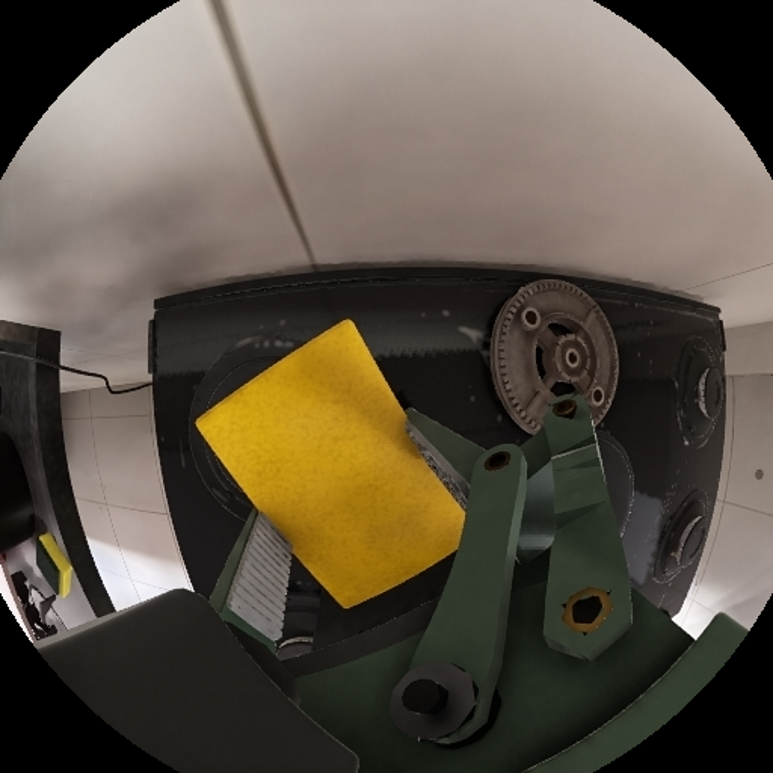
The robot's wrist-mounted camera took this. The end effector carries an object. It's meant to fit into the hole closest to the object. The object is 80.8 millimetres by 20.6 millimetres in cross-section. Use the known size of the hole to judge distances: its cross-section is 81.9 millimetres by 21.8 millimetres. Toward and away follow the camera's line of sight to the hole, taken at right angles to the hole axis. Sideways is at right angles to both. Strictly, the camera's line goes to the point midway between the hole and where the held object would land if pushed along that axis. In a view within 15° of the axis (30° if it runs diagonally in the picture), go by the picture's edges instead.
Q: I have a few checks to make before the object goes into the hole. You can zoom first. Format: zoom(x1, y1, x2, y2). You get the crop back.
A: zoom(200, 280, 640, 720)
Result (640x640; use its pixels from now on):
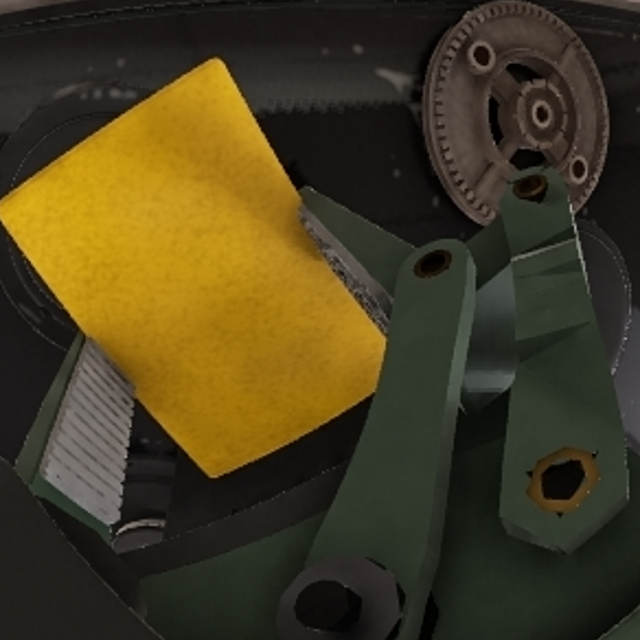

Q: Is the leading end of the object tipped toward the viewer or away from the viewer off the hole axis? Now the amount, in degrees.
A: 5° away

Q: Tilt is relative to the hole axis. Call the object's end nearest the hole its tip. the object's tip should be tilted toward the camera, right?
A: yes

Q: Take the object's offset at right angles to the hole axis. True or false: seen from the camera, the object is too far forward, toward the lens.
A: False
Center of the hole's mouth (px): (324, 481)
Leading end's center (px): (304, 417)
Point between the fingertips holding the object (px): (207, 280)
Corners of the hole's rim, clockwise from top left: (232, 507), (410, 408), (432, 438), (232, 544)
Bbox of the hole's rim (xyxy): [232, 408, 432, 544]
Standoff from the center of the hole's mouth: 2.48 cm
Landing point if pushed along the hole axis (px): (338, 456)
